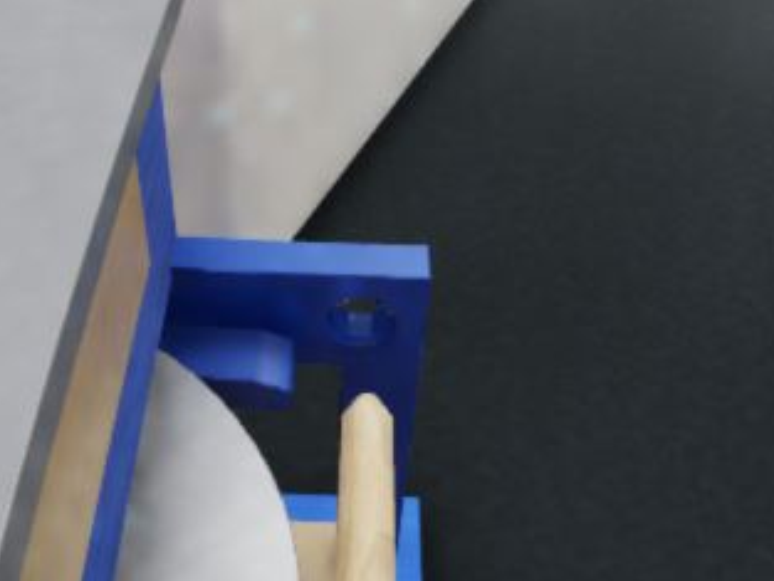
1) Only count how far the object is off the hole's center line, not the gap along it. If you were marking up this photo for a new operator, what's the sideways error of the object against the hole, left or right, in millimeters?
Right, 1.1 mm
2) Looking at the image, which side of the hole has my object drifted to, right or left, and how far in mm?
Right, 1.1 mm
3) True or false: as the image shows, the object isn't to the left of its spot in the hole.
True
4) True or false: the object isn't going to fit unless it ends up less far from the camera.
True
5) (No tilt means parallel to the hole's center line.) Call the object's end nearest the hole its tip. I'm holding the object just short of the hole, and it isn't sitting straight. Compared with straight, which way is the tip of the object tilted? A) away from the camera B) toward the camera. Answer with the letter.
A
